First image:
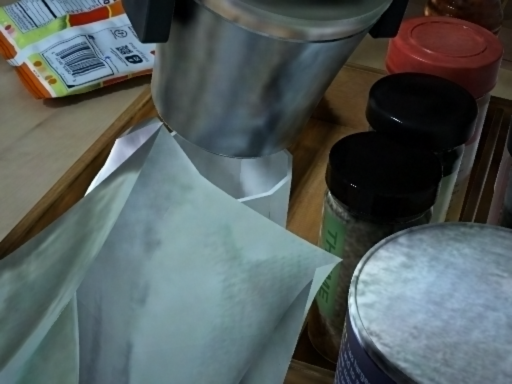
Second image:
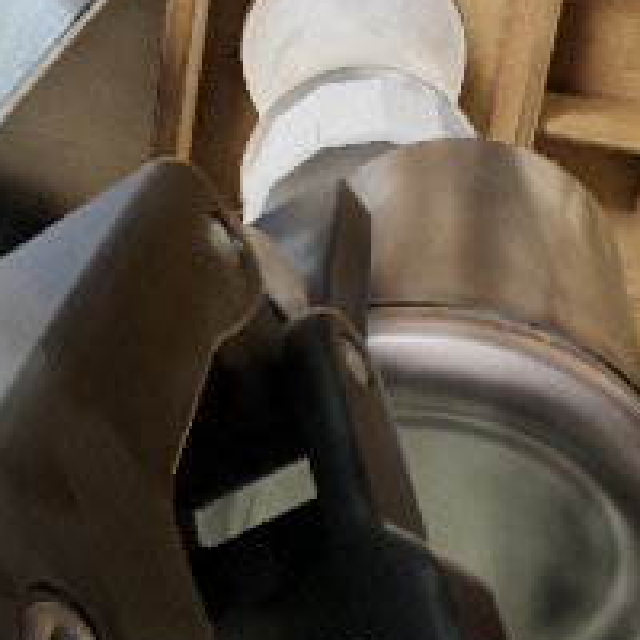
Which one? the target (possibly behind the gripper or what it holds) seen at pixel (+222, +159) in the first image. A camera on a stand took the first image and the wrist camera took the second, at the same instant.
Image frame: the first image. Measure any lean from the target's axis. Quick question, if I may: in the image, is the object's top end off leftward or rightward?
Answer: It is off 11° rightward.
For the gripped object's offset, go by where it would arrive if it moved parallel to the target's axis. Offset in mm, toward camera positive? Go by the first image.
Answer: -15.1 mm
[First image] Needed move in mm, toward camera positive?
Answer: 15.1 mm
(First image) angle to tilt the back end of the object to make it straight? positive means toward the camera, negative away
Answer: -12°
